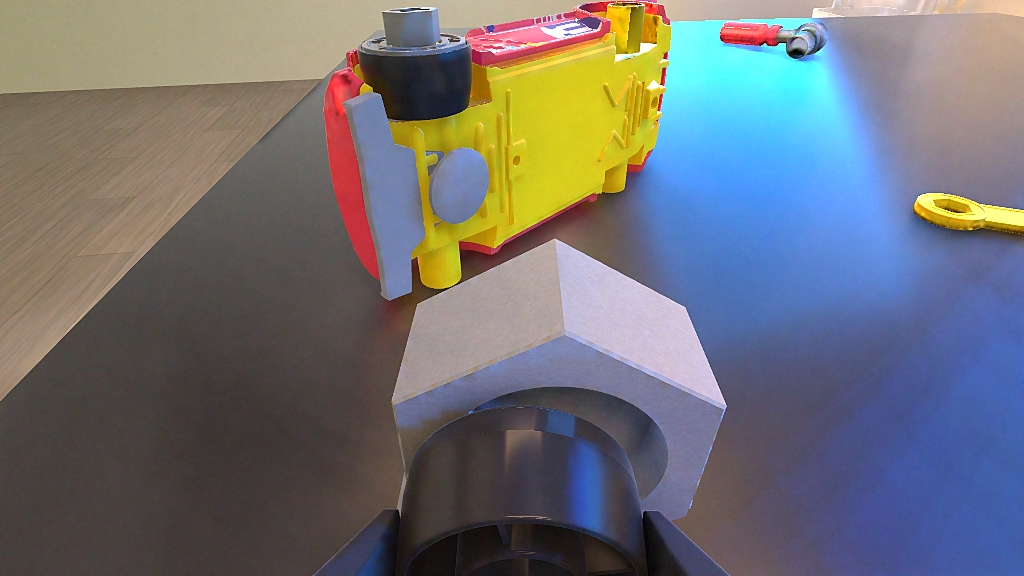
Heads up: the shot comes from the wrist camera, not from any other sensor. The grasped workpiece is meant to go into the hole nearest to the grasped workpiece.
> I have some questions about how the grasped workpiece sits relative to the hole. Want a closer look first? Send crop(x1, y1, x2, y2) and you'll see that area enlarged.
crop(280, 116, 740, 576)
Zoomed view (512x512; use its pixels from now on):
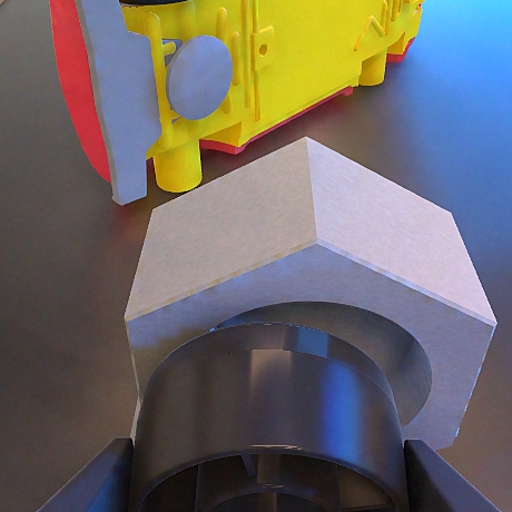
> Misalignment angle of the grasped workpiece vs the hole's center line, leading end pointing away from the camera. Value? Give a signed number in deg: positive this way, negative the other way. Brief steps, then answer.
If it were straight, the grasped workpiece would be seen about 56° from end-on
It's seen about 53° from end-on
Its tail end leans 56 - 53 = 3° toward the camera, so its leading end points away from the camera
Final answer: +3
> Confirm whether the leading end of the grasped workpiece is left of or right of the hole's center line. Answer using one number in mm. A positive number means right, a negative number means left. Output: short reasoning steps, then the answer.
Leading end at (267,408), hole at (304,389)
Gap along the axis ≈ 4.2 mm
Pushed straight in, it lands at (267,389)
Its miss has a component of 36.9 px left
Scale that way ≈ 5.12 px/mm
Offset = 36.9 / 5.12 = 7.2 mm
Final answer: -7.2
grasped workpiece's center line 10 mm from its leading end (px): (268,457)
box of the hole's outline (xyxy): [179, 301, 432, 457]
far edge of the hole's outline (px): (304,458)
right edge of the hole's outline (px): (431,387)
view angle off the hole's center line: 54 degrees
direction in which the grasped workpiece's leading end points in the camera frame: [0.01, -0.53, 0.85]
